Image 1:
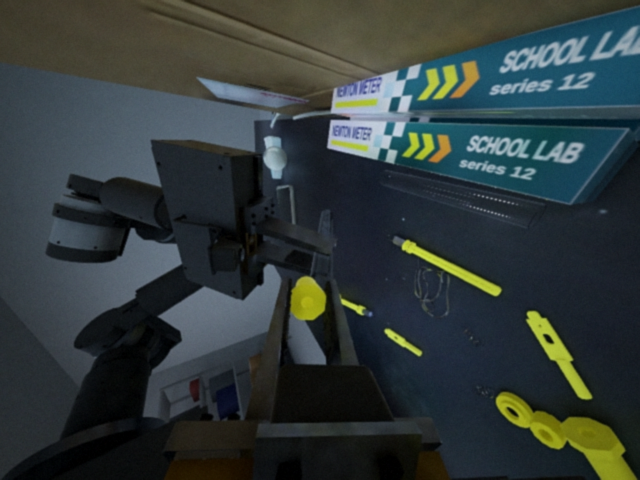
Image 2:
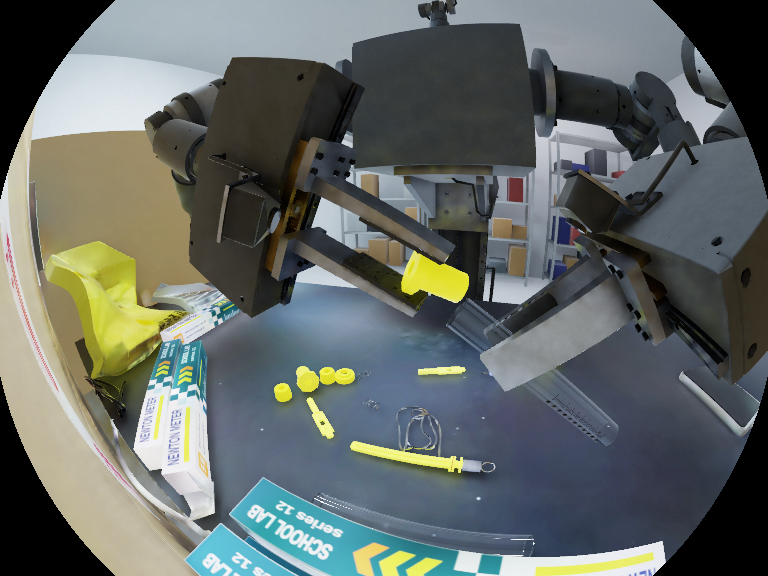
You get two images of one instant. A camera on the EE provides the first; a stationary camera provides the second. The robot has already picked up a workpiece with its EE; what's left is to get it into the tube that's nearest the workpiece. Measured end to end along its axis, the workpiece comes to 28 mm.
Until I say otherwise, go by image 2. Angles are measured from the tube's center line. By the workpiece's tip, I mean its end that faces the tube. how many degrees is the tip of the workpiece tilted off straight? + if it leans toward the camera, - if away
-19°

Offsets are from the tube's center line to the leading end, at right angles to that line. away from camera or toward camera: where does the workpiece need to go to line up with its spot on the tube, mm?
away from camera, 2.8 mm

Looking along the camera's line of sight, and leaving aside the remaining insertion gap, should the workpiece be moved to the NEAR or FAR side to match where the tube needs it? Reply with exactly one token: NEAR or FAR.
FAR

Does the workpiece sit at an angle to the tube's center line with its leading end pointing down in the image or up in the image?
up
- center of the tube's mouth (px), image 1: [321, 281]
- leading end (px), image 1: [306, 286]
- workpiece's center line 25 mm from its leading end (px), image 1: [307, 300]
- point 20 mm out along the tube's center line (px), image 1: [319, 300]
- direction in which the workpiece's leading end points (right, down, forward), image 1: [-0.10, -0.13, 0.99]
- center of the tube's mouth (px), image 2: [456, 311]
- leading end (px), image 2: [460, 288]
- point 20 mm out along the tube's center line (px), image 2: [426, 288]
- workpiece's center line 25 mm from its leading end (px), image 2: [417, 270]
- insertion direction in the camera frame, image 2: [0.79, 0.60, -0.14]
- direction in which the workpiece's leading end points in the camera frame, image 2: [0.92, 0.36, 0.15]
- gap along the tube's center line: 6.0 mm
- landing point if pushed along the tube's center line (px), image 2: [470, 295]
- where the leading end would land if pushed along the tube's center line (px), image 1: [307, 281]
